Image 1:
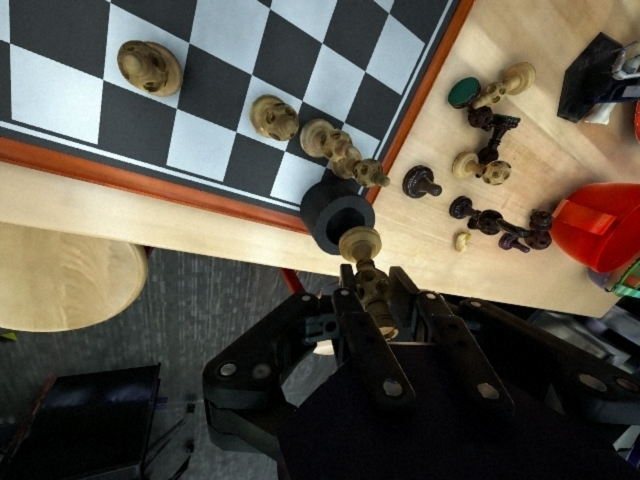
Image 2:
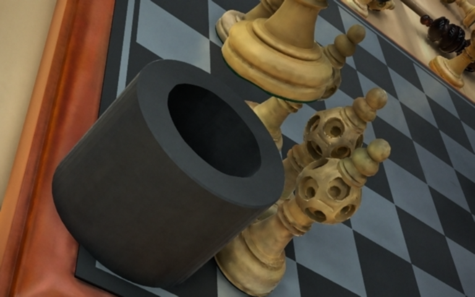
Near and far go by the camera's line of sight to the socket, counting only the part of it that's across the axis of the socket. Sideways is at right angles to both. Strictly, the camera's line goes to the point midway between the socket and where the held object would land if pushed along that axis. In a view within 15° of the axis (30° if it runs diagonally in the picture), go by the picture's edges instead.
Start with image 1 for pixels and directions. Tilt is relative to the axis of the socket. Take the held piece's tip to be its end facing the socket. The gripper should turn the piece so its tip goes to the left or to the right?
So the tip goes to the left.
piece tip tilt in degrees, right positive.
19
